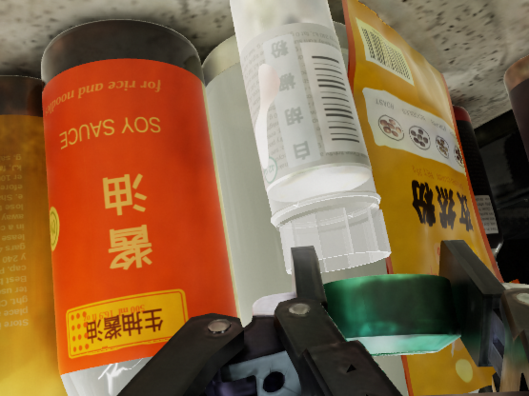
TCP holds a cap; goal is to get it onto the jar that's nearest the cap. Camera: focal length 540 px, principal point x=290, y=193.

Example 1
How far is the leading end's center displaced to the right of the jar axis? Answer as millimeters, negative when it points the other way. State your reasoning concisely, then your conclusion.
Leading end at x=380, y=285, jar at x=338, y=264
Gap along the axis ≈ 11.1 mm
Pushed straight on, it lands at x=372, y=249
Its miss has a component of 36.5 px right
Scale that way ≈ 3.13 px/mm
Offset = 36.5 / 3.13 = 11.7 mm
=> 11.7
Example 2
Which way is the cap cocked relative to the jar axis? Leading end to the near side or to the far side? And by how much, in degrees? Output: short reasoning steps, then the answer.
If it were straight, the cap would be seen about 85° from end-on
It's seen about 82° from end-on
Its rear end leans 85 - 82 = 3° to the near side, so its leading end points to the far side
=> Far side, 3°
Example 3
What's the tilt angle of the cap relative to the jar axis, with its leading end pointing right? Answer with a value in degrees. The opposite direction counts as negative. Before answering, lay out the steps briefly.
Leading end at x=380, y=285
10 mm back along its center line: x=383, y=319
If it were straight, that would be at x=387, y=319
The difference has a component of 4.3 px left
At about 3.43 px/mm, that's 4.3 / 3.43 = 1.3 mm
Its rear end leans asin(1.3 / 10) = 7° that way, so its leading end points right
=> 7
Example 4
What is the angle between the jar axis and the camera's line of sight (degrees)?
82°
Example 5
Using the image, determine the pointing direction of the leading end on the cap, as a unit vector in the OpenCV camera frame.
[-0.04, -0.95, 0.32]
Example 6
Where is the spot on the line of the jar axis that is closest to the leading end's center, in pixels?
x=344, y=296
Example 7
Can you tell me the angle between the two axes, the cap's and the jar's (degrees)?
8°
